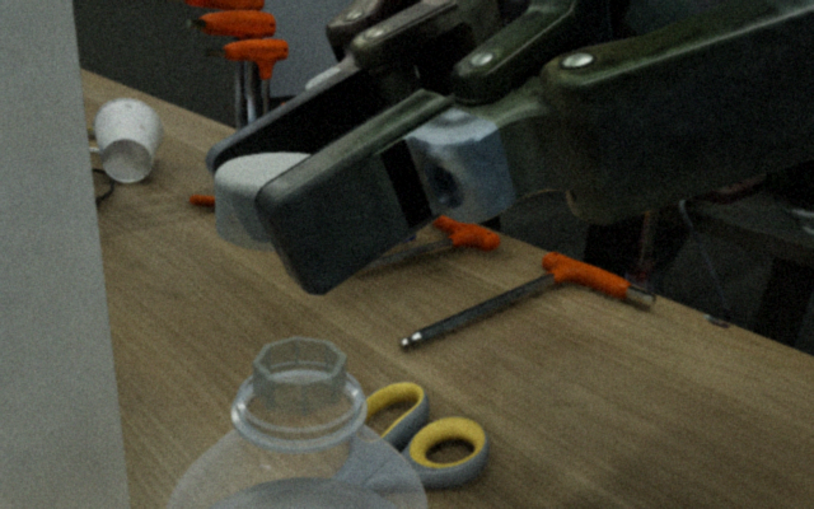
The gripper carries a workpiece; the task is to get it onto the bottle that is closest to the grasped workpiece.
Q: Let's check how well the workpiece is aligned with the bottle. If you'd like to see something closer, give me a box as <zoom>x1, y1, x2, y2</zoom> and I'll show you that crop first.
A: <zoom>100, 110, 460, 470</zoom>
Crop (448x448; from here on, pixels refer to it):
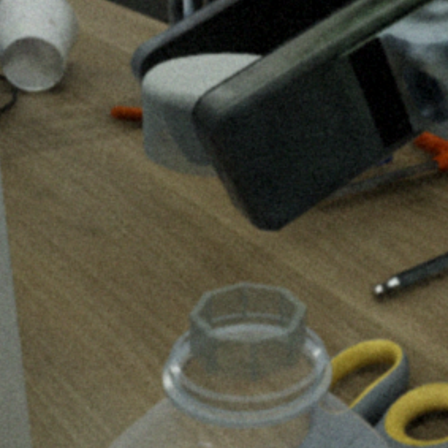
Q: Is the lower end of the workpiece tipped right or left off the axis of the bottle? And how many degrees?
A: 0°
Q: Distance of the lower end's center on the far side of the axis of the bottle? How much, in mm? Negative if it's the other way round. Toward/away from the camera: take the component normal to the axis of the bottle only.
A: -5
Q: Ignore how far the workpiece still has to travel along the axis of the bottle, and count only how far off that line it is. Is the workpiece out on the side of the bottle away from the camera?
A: No
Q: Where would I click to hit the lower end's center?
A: [229, 145]
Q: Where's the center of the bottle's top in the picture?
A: [248, 310]
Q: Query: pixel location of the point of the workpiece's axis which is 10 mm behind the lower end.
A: [228, 82]
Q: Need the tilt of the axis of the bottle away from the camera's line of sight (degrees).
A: 59
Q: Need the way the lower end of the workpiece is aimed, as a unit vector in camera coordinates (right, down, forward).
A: [-0.06, 0.92, 0.40]
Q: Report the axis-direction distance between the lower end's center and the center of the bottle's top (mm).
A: 33
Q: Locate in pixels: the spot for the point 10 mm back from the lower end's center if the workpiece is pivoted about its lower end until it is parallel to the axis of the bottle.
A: [228, 82]
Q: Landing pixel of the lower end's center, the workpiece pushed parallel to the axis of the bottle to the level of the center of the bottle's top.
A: [229, 326]
